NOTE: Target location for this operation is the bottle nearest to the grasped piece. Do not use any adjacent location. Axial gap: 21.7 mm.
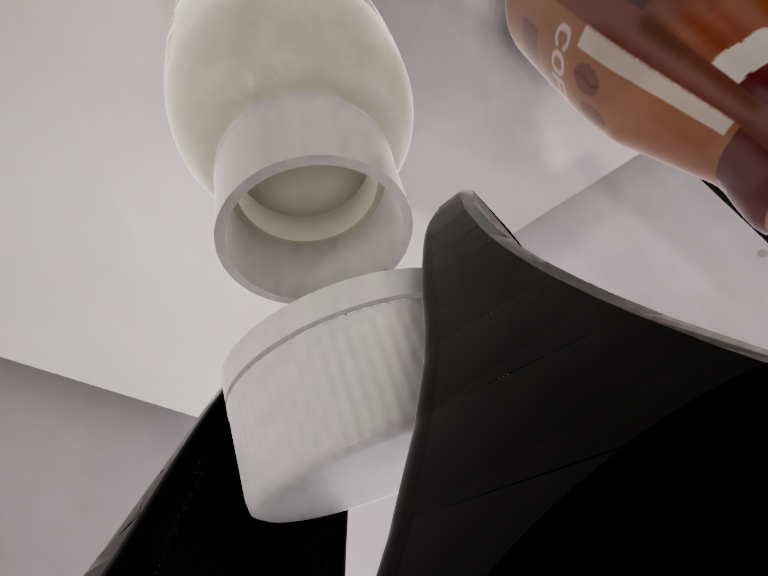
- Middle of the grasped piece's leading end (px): (360, 351)
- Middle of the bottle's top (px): (317, 240)
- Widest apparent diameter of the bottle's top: 200 px
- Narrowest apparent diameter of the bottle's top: 149 px
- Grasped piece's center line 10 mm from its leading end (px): (382, 415)
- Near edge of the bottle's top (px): (299, 155)
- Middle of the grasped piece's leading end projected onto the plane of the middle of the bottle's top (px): (338, 249)

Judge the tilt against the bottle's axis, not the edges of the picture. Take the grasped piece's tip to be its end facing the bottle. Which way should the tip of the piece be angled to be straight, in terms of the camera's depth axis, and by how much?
Away from the camera, 9°

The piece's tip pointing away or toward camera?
toward

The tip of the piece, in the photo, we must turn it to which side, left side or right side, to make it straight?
right

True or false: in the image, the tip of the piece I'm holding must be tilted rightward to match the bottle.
True

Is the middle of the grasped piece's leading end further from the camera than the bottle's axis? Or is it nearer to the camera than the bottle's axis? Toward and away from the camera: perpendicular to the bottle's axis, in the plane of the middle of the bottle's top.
Further
